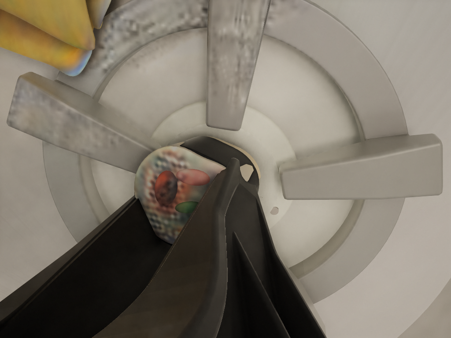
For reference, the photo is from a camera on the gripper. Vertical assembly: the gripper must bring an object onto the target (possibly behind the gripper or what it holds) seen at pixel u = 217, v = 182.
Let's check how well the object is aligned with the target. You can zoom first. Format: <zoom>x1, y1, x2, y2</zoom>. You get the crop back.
<zoom>90, 100, 310, 320</zoom>
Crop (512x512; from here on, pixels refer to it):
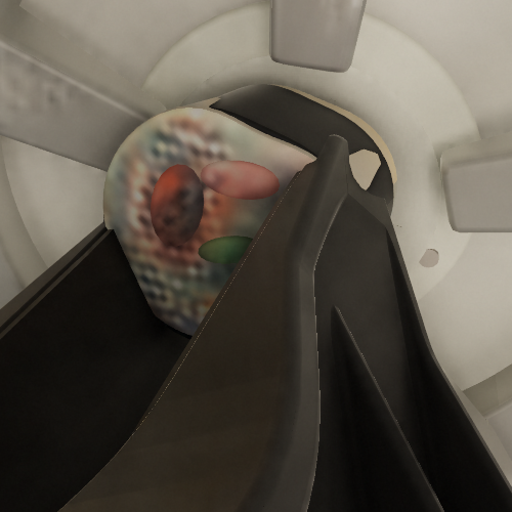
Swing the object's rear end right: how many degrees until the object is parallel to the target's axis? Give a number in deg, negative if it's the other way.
+9.9
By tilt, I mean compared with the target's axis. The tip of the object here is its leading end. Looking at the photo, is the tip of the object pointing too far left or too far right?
It's pointing too far right.
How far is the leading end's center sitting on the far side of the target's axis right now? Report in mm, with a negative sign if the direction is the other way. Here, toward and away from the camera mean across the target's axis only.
-2
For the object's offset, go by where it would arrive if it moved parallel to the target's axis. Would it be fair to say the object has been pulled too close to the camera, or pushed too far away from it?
pulled
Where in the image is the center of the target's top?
[296, 192]
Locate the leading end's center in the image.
[293, 191]
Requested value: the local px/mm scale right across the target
6.7
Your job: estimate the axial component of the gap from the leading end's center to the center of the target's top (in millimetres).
4
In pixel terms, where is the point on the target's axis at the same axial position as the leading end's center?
[292, 204]
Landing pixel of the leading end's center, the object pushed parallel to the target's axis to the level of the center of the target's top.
[297, 179]
